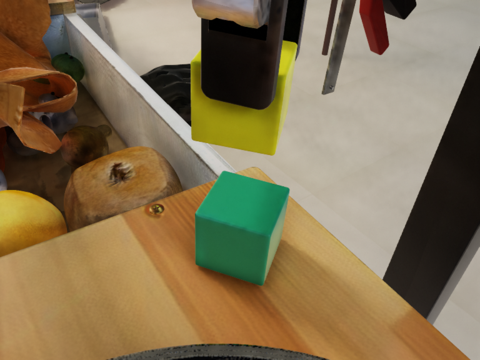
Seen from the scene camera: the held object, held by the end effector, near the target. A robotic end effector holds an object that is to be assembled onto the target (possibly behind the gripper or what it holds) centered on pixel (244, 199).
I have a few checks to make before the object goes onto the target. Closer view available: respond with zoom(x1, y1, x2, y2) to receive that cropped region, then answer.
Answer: zoom(120, 60, 350, 290)
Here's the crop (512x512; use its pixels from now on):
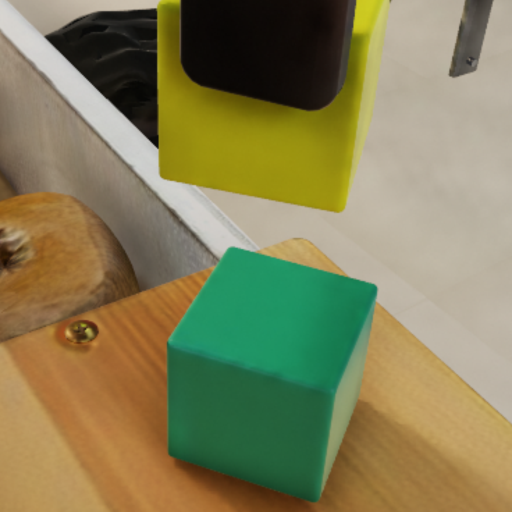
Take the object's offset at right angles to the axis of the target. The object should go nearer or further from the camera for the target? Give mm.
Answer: Nearer, 10.5 mm.
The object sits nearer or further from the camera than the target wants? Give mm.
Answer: Further, 10.5 mm.
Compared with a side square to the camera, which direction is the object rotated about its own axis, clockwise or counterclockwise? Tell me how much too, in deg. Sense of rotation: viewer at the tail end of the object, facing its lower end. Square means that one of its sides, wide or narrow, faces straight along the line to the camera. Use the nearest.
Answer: 11° clockwise
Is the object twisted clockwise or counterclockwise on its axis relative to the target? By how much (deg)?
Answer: 6° counterclockwise
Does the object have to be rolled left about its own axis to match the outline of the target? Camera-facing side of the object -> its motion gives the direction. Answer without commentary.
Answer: Yes
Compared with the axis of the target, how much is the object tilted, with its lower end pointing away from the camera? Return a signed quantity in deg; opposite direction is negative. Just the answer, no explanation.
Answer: 1
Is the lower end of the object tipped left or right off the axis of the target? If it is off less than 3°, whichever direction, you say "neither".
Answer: neither
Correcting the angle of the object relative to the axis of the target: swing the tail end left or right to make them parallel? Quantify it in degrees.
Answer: 0°
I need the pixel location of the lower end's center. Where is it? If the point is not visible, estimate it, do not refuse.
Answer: (270, 149)
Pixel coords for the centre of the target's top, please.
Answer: (277, 310)
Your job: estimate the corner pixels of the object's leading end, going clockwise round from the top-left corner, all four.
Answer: (209, 92), (372, 120), (343, 217), (156, 181)
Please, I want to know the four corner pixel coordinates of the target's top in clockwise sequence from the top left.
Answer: (229, 243), (379, 283), (334, 391), (165, 341)
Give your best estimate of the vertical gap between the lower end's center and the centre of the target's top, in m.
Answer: 0.0256
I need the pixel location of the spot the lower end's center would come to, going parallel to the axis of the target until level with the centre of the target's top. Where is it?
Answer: (261, 270)
